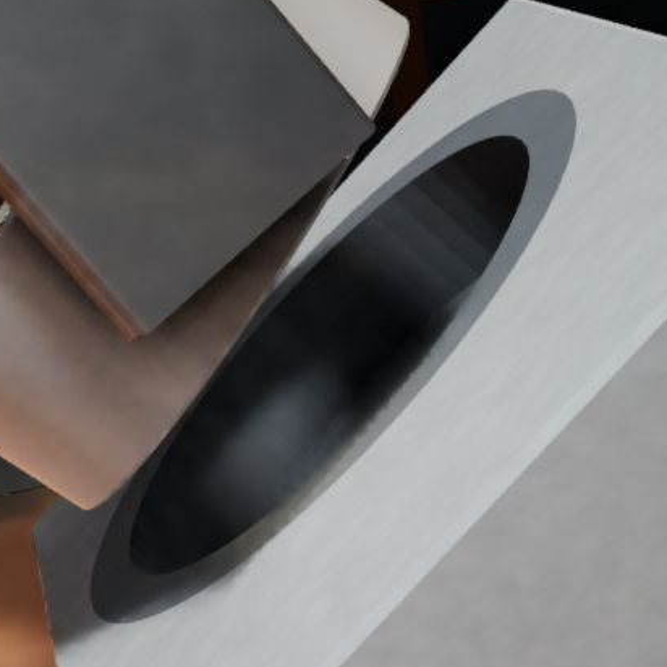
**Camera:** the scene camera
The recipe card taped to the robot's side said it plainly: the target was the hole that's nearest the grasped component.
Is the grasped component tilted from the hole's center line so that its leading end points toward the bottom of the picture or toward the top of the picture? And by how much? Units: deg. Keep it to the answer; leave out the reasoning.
8° up
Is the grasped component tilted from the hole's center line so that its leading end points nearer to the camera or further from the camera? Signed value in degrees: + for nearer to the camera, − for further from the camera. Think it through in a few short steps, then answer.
If it were straight, the grasped component would be seen about 78° from end-on
It's seen about 84° from end-on
Its tail end leans 84 - 78 = 6° further from the camera, so its leading end points nearer to the camera
So: 6
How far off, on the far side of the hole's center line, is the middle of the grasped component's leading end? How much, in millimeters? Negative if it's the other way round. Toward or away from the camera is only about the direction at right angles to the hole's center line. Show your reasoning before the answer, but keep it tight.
Leading end at (243, 267), hole at (321, 352)
Gap along the axis ≈ 11.0 mm
Pushed straight in, it lands at (346, 356)
Its miss has a component of 21.4 px nearer to the camera
Scale that way ≈ 3.16 px/mm
Offset = 21.4 / 3.16 = 6.8 mm
So: -6.8
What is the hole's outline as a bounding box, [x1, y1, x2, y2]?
[129, 136, 527, 574]
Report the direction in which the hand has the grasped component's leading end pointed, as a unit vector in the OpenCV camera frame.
[0.84, 0.54, 0.03]
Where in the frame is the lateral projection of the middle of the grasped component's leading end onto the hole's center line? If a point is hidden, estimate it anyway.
(221, 266)
